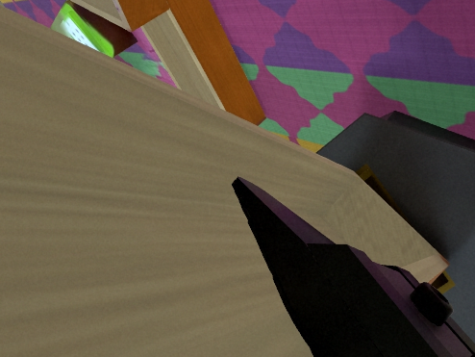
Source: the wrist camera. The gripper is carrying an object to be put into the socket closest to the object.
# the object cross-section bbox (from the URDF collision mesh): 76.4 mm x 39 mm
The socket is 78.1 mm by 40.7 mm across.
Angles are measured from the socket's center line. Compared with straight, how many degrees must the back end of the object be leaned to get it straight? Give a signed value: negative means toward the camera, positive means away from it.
+2°
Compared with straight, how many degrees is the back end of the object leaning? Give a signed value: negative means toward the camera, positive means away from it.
-2°
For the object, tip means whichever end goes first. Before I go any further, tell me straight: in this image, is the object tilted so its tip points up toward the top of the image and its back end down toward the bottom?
Yes
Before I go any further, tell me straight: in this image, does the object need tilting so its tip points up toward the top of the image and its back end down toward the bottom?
No
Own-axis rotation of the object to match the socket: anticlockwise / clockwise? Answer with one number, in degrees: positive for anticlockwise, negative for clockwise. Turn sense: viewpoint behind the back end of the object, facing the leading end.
-10
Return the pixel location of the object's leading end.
[375, 238]
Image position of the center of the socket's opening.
[377, 241]
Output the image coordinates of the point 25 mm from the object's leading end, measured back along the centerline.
[364, 238]
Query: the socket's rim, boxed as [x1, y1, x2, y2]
[318, 169, 448, 321]
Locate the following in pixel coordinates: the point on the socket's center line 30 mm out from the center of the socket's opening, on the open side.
[362, 240]
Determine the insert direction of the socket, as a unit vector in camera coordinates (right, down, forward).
[0.43, 0.24, 0.87]
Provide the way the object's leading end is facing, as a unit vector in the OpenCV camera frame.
[0.39, 0.22, 0.89]
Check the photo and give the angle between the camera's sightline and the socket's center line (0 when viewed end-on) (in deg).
16
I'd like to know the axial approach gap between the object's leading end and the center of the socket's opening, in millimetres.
4
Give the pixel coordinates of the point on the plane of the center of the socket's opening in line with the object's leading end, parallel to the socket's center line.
[377, 238]
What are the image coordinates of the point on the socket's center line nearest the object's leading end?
[376, 241]
